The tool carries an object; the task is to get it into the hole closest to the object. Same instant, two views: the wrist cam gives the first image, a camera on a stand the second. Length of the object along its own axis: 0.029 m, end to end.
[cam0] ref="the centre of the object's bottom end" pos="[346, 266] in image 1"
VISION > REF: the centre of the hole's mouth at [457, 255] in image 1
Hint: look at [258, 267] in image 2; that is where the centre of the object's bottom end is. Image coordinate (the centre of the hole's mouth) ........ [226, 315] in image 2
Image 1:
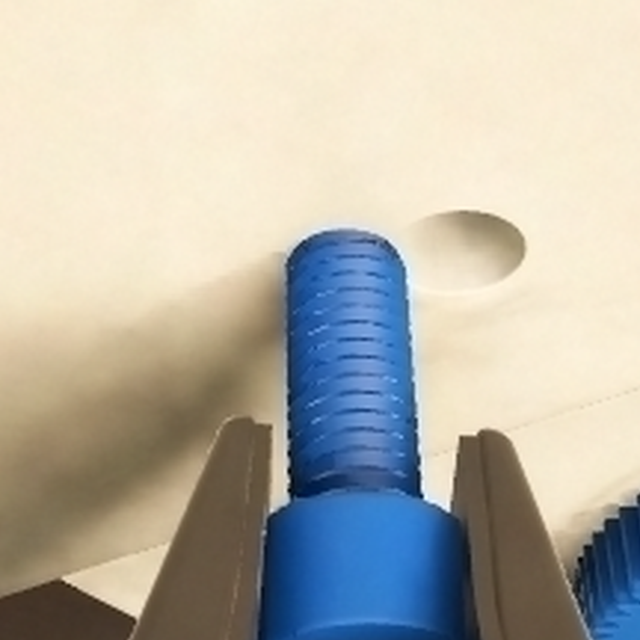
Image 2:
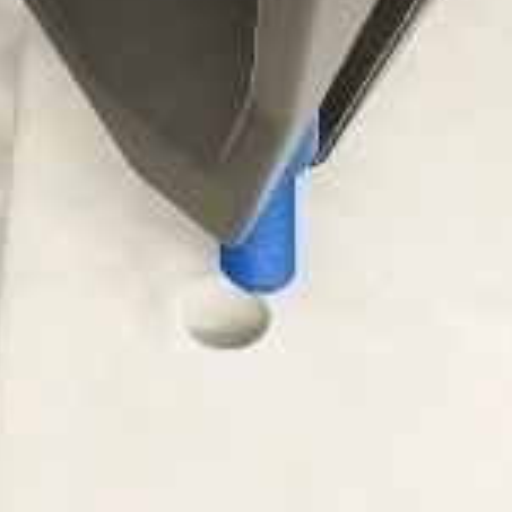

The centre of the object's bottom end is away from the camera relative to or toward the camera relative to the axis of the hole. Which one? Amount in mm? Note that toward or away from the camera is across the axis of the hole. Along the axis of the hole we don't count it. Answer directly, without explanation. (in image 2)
Away, 6.4 mm
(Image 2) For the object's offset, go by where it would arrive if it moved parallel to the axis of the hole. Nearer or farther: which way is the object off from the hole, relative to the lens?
Farther
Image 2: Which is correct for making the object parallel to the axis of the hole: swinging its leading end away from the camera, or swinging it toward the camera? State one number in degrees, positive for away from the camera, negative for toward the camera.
-1
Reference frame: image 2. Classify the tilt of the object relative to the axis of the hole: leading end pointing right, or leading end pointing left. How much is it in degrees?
Left, 1°
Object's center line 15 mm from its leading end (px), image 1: [354, 460]
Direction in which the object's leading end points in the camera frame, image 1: [-0.02, -0.79, 0.61]
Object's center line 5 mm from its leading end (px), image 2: [257, 239]
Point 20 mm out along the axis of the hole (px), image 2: [212, 192]
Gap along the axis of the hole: 0.3 mm
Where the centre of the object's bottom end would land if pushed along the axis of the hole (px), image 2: [258, 268]
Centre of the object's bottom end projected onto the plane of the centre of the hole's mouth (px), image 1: [346, 263]
